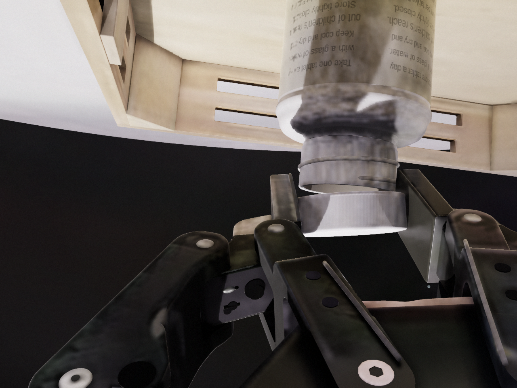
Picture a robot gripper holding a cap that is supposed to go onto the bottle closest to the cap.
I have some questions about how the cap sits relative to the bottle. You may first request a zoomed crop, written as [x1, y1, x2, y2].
[280, 90, 490, 300]
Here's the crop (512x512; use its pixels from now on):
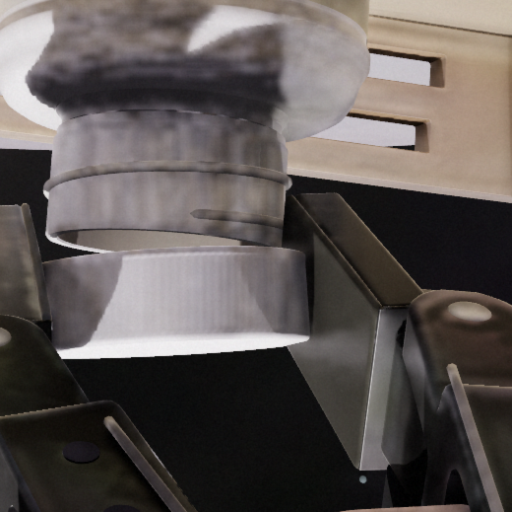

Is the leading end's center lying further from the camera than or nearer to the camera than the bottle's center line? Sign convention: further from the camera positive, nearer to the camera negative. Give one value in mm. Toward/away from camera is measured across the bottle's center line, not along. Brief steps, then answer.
Leading end at [158, 266], bottle at [161, 245]
Gap along the axis ≈ 4.6 mm
Pushed straight on, it lands at [160, 234]
Its miss has a component of 11.6 px nearer to the camera
Scale that way ≈ 0.9 px/mm
Offset = 11.6 / 0.9 = 12.9 mm
=> -12.9

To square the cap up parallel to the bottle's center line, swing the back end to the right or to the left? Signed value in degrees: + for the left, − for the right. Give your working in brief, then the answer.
Leading end at [158, 266]
10 mm back along its center line: [163, 339]
If it were straight, that would be at [153, 338]
The difference has a component of 9.8 px to the right
At about 7.37 px/mm, that's 9.8 / 7.37 = 1.3 mm
Its back end leans asin(1.3 / 10) = 7° that way, so its leading end points to the left
=> 7

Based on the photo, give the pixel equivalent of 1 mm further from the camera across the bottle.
0.8

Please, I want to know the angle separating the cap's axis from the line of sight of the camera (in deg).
83°

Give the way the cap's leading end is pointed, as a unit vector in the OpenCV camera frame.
[-0.04, -0.99, 0.14]
